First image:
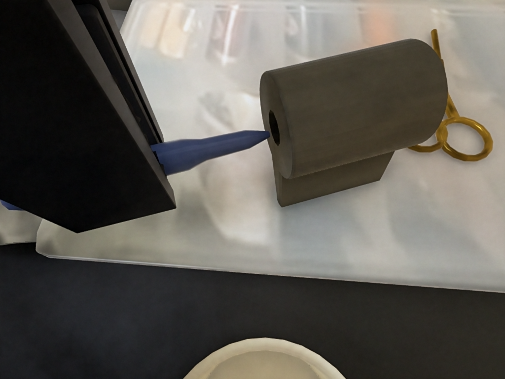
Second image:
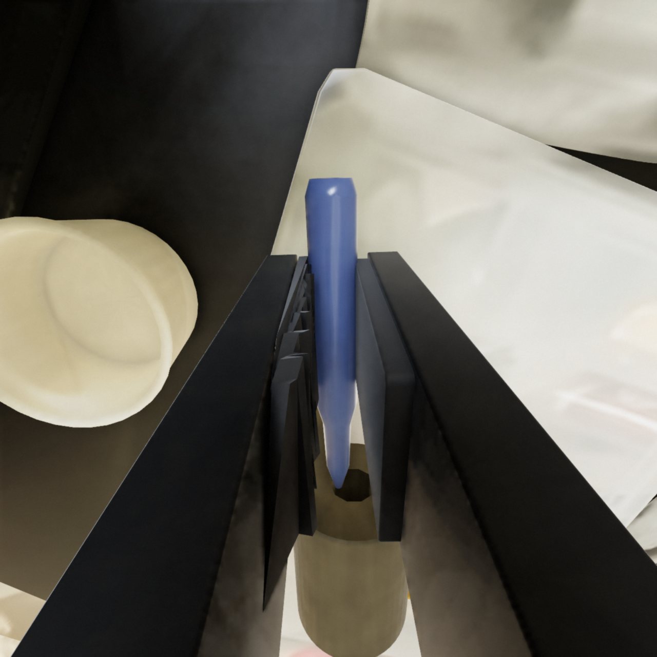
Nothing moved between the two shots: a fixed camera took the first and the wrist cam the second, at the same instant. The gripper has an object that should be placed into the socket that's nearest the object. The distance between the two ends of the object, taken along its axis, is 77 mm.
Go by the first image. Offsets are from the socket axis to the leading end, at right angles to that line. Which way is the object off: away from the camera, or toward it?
toward

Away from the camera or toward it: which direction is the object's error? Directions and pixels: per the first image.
Toward the camera.

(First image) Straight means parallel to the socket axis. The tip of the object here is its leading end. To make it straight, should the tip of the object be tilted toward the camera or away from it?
The tip should be tilted 2° toward the camera.

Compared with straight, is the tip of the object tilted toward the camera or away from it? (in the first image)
The tip is tilted 2° away from the camera.
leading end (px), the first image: (269, 134)
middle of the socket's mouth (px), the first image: (274, 128)
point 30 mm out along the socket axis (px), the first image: (187, 149)
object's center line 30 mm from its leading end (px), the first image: (175, 156)
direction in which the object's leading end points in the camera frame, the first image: [0.96, -0.26, 0.12]
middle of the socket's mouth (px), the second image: (353, 484)
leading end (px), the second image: (338, 485)
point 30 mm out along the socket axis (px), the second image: (354, 393)
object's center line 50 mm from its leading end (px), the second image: (334, 314)
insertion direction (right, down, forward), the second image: [0.01, 0.93, 0.38]
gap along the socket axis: 3 mm
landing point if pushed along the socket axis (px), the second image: (338, 494)
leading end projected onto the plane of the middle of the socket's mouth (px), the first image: (278, 131)

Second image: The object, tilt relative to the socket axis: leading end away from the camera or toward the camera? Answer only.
away

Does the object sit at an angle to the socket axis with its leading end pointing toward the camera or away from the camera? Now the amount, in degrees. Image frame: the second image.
away, 2 degrees

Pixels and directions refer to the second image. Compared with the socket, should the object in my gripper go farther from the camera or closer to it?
It should go farther from the camera.

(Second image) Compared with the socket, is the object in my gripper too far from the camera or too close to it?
It's too close to the camera.
